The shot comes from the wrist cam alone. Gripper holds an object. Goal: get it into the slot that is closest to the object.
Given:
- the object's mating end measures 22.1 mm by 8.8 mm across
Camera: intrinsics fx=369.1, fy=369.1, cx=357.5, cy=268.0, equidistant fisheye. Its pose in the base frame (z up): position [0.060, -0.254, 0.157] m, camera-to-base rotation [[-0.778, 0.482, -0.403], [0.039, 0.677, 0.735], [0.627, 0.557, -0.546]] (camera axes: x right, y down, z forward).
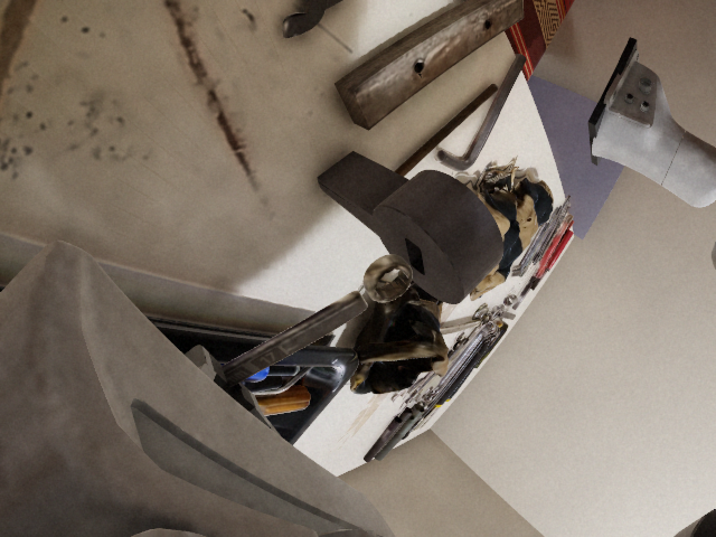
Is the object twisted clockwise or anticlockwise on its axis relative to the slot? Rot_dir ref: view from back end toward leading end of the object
Anticlockwise
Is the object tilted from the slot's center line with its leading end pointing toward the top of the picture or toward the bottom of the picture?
Down
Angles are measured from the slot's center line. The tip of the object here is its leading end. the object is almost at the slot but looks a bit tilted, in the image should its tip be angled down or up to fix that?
its tip should be angled up.
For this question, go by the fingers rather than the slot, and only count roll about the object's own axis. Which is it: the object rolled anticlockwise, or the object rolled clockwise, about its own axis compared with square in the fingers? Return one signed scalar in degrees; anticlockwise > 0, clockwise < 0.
-10
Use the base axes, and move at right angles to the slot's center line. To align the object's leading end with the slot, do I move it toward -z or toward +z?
-z
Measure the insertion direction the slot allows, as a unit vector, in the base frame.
[-0.97, -0.26, 0.00]
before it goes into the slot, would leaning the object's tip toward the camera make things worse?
yes
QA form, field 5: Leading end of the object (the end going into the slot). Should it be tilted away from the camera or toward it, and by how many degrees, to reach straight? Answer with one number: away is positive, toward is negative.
8°
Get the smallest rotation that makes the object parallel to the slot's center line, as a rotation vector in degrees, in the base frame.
[3, -12, -2]
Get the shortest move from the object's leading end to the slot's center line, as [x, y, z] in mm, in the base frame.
[-1.1, 4.3, -3.3]
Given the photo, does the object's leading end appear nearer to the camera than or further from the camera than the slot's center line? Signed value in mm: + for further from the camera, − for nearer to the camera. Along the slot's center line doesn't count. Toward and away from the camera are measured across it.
-5.5
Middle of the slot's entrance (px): (415, 257)
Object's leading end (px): (408, 265)
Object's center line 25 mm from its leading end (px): (360, 295)
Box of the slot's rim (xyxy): [404, 236, 425, 276]
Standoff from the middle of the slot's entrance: 6.7 mm
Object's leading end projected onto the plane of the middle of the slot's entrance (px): (419, 255)
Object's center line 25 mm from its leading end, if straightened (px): (367, 302)
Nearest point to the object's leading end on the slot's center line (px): (404, 266)
